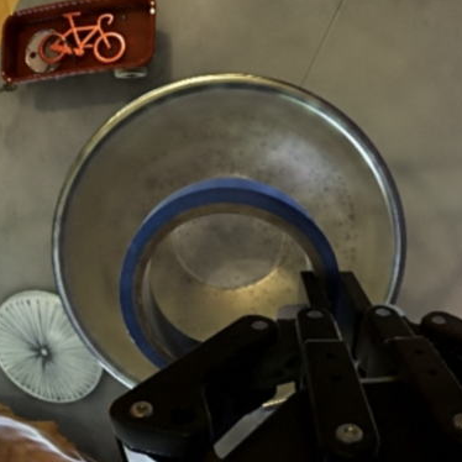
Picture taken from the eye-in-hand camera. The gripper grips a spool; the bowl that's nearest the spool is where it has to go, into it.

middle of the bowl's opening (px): (231, 266)
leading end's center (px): (228, 279)
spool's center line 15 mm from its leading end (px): (228, 293)
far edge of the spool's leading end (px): (236, 362)
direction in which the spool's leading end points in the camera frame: [-0.05, -0.39, 0.92]
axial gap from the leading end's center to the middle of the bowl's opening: 23.9 mm
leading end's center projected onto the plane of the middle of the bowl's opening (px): (227, 263)
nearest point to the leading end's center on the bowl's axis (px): (232, 282)
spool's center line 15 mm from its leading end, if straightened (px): (229, 291)
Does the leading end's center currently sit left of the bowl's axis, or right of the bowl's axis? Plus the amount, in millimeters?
1.7 mm left
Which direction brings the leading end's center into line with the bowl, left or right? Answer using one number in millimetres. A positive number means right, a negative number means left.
1.7
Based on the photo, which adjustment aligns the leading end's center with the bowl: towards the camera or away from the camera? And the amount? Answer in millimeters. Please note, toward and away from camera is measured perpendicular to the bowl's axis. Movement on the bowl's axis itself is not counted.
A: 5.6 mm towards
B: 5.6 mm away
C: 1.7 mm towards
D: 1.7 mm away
D
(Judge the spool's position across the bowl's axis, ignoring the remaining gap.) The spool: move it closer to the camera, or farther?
Farther
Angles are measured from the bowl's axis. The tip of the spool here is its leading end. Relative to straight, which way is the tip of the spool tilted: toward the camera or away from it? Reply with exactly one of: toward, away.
toward
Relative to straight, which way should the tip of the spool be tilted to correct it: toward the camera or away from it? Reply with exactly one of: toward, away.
away
